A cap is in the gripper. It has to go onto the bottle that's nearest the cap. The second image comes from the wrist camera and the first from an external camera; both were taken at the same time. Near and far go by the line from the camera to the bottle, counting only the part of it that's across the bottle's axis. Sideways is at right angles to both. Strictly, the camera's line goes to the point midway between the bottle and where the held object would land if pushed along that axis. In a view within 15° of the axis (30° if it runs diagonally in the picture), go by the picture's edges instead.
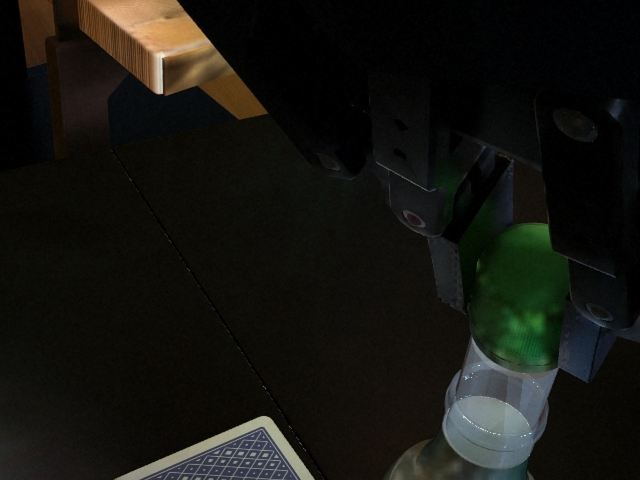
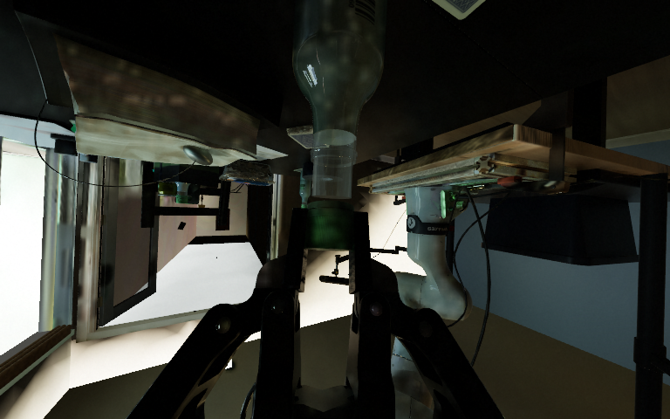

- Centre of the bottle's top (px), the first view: [516, 344]
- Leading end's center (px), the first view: [524, 325]
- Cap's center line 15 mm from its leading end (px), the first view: [533, 287]
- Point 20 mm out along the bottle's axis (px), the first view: [537, 279]
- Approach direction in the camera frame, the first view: [-0.09, 0.76, 0.64]
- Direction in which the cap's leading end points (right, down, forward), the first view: [0.04, 0.62, 0.78]
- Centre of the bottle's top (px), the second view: [331, 197]
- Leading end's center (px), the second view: [330, 206]
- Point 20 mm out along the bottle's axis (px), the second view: [329, 235]
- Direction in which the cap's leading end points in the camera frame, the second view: [0.04, -0.97, 0.25]
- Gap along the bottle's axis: 5 mm
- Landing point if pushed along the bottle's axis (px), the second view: [331, 197]
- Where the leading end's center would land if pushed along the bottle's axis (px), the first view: [519, 341]
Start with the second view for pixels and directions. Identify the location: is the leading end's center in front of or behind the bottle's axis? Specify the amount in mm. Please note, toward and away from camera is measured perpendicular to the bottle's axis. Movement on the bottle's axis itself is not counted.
1 mm behind
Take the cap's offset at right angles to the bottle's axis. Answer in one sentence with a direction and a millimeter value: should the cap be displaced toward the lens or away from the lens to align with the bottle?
It should be displaced 1 mm toward the lens.
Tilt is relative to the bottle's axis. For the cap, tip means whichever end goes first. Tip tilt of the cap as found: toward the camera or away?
As found, the tip is tilted 14° away from the camera.
